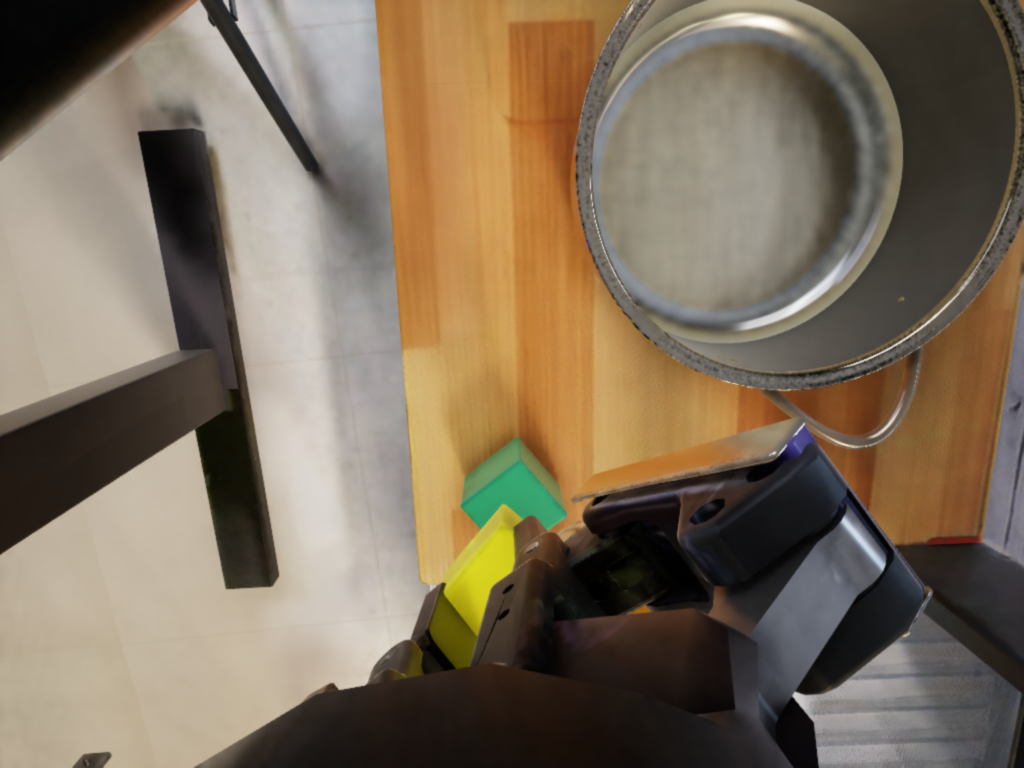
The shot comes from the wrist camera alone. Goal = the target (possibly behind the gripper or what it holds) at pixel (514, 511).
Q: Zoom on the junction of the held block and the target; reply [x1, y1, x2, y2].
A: [380, 380, 630, 630]
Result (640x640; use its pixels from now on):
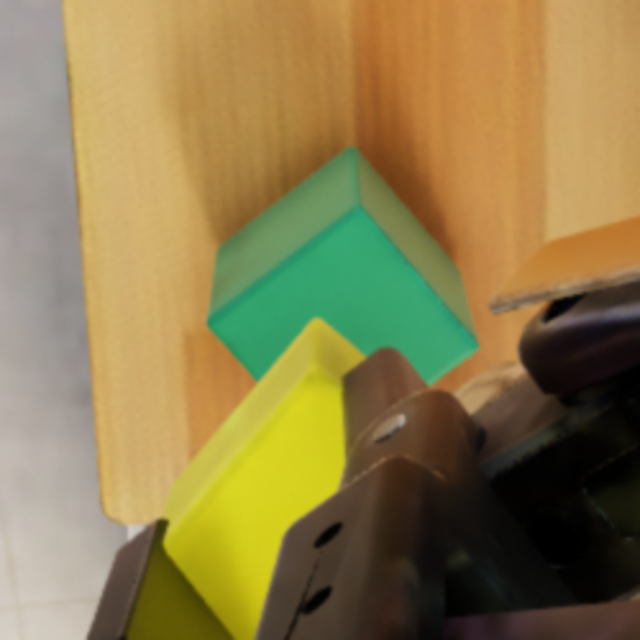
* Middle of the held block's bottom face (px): [329, 473]
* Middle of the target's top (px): [343, 337]
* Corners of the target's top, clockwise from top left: [204, 324], [359, 206], [481, 349], [328, 462]
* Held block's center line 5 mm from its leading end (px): [329, 486]
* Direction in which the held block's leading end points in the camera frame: [0.00, -0.01, 1.00]
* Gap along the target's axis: 31.8 mm
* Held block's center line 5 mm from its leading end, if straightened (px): [330, 494]
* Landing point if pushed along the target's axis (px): [325, 361]
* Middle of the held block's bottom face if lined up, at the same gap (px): [350, 445]
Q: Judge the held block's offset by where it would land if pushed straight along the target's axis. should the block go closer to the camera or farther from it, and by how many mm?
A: closer to the camera, 3.8 mm
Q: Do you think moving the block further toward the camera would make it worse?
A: No
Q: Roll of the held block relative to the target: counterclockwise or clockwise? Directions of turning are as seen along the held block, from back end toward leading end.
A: Counterclockwise
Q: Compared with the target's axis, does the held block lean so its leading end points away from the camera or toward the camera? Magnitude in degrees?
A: Away, 13 degrees
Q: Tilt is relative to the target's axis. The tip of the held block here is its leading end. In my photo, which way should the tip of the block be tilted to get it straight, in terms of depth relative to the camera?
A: Toward the camera
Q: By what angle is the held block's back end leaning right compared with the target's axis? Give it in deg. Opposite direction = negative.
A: -1
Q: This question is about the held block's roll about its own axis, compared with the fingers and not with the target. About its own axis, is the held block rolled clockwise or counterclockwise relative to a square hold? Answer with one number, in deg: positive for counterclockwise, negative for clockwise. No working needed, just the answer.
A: +12
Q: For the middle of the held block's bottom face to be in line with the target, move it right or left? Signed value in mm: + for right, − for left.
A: +2.8
